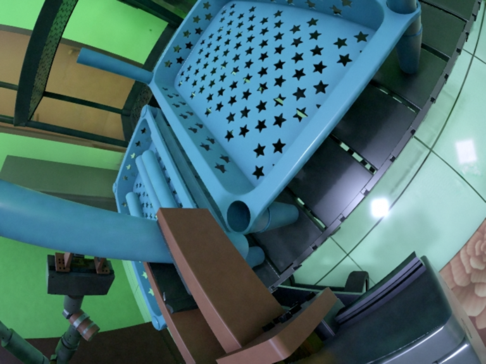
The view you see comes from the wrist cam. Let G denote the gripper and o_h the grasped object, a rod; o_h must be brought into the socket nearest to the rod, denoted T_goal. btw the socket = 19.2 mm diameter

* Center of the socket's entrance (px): (237, 216)
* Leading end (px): (239, 248)
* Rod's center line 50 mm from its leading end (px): (156, 241)
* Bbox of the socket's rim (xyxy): [226, 200, 250, 232]
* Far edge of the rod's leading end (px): (230, 248)
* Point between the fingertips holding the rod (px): (172, 232)
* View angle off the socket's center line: 42°
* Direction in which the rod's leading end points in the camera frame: [0.74, 0.23, 0.63]
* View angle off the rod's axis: 49°
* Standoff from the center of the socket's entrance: 3.7 mm
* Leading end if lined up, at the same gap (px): (233, 216)
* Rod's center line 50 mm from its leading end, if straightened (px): (161, 261)
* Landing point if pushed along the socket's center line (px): (243, 247)

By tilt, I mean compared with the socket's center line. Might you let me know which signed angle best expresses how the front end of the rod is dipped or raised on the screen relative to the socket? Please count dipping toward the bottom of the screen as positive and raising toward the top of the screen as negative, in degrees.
+10°

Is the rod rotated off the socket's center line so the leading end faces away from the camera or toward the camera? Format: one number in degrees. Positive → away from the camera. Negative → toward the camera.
-7

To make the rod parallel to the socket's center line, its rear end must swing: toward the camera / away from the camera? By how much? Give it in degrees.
Toward, 7°
